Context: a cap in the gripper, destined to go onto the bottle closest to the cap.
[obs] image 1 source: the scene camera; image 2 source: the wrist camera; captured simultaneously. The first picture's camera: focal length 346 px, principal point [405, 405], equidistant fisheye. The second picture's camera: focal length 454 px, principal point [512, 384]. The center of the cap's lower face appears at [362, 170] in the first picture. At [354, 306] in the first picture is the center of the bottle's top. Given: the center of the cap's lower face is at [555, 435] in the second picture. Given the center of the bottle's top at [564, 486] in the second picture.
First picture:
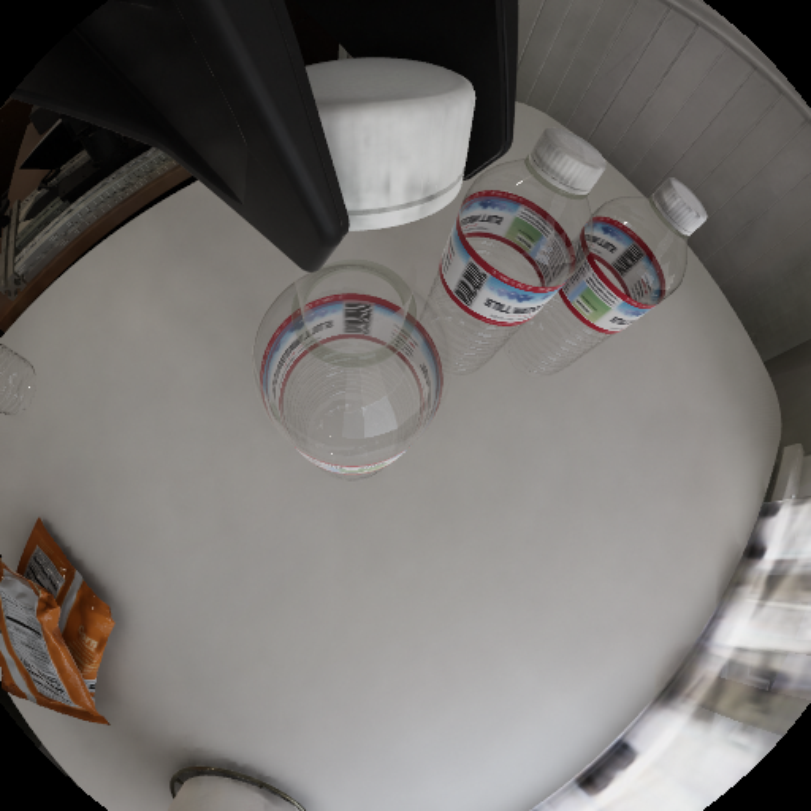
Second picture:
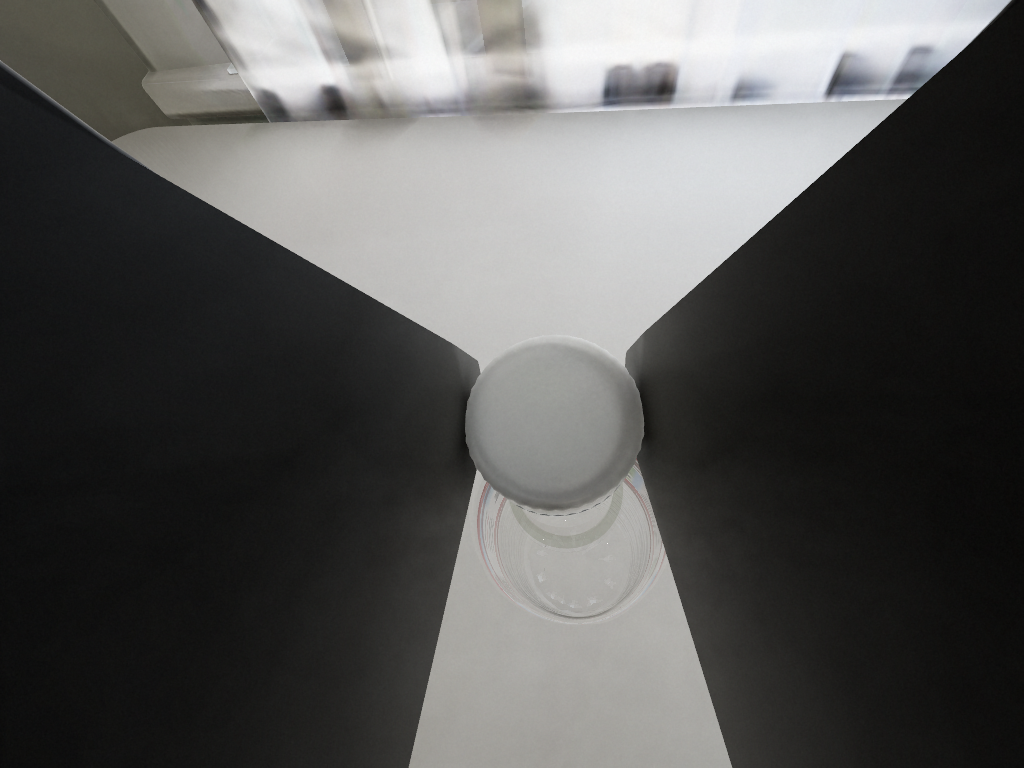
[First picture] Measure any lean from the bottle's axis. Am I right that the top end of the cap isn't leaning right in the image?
Yes
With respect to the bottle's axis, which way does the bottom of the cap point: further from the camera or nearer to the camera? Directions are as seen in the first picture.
nearer
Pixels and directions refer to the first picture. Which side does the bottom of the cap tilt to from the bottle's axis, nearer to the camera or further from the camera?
nearer
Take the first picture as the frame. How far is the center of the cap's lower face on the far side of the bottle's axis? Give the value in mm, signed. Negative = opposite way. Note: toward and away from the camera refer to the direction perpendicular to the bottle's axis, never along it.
0.1
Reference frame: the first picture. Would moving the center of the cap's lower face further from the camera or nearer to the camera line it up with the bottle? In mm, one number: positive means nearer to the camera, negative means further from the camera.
0.1
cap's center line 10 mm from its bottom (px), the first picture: [359, 108]
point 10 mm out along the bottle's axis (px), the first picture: [354, 281]
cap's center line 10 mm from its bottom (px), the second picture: [553, 422]
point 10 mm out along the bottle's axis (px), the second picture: [562, 476]
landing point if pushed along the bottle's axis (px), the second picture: [563, 486]
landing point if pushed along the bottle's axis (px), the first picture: [355, 306]
